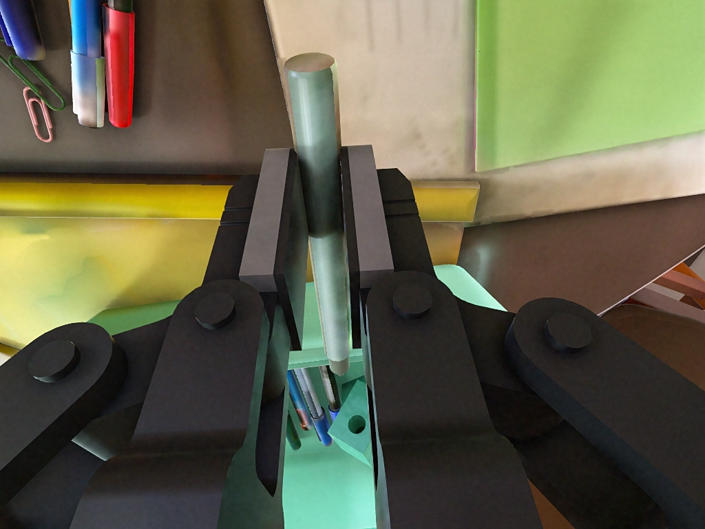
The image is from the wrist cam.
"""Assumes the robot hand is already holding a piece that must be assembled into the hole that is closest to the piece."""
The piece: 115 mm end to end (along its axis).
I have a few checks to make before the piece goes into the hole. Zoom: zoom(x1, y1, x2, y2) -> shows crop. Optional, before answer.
zoom(280, 290, 470, 480)
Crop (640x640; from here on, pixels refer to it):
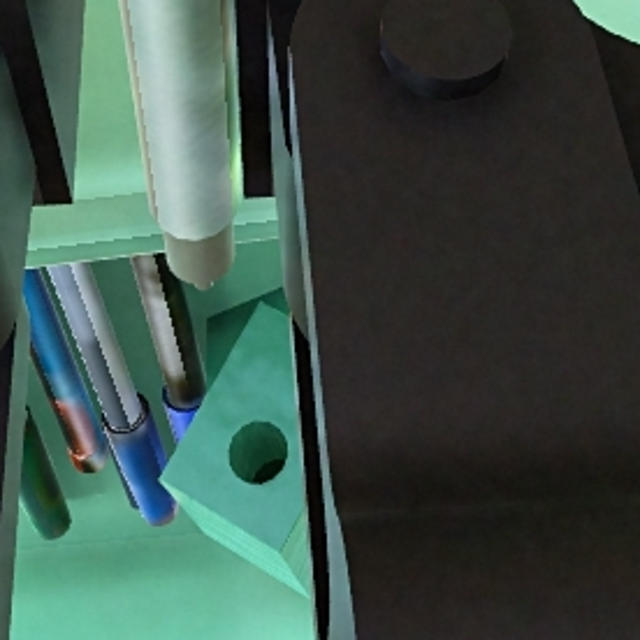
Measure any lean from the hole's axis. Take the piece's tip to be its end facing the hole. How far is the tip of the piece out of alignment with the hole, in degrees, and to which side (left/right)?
7 degrees, left
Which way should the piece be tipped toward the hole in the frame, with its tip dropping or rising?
rising
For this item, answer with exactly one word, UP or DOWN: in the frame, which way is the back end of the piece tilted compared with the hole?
UP
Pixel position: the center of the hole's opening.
x=258, y=452
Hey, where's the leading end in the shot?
x=203, y=285
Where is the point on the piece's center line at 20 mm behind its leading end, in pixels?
x=194, y=193
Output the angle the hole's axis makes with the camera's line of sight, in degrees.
15
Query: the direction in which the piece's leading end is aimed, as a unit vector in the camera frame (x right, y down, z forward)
[0.02, 0.68, 0.73]
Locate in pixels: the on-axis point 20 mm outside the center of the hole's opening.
x=240, y=420
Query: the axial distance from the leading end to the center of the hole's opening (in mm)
86.8
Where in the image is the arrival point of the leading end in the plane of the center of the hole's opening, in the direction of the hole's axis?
x=291, y=465
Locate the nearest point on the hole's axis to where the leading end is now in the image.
x=155, y=268
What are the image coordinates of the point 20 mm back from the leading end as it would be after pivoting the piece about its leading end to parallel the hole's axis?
x=170, y=217
